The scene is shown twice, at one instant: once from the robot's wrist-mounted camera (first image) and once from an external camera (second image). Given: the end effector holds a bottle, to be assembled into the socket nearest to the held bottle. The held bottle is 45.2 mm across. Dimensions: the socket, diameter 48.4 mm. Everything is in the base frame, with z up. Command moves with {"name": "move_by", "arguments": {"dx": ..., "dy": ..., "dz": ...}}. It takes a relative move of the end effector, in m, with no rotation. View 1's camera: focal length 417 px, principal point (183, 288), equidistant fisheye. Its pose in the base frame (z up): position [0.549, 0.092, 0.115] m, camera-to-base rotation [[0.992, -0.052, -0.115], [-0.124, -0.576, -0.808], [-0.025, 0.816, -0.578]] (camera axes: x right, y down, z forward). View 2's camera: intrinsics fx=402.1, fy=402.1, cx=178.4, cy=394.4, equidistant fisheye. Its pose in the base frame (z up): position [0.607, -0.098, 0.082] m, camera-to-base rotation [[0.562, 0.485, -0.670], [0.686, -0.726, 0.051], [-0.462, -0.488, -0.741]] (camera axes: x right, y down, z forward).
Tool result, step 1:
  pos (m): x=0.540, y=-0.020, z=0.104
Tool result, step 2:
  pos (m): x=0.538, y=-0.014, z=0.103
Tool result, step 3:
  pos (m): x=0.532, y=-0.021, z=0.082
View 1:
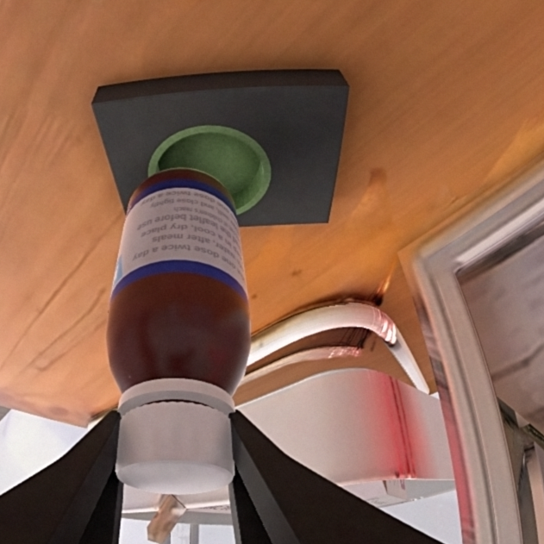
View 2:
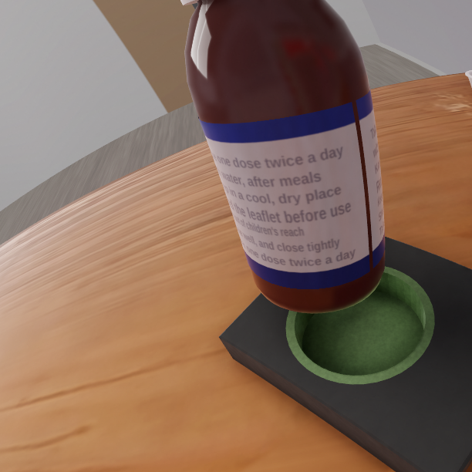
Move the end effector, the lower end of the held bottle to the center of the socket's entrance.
{"name": "move_by", "arguments": {"dx": 0.012, "dy": 0.002, "dz": -0.018}}
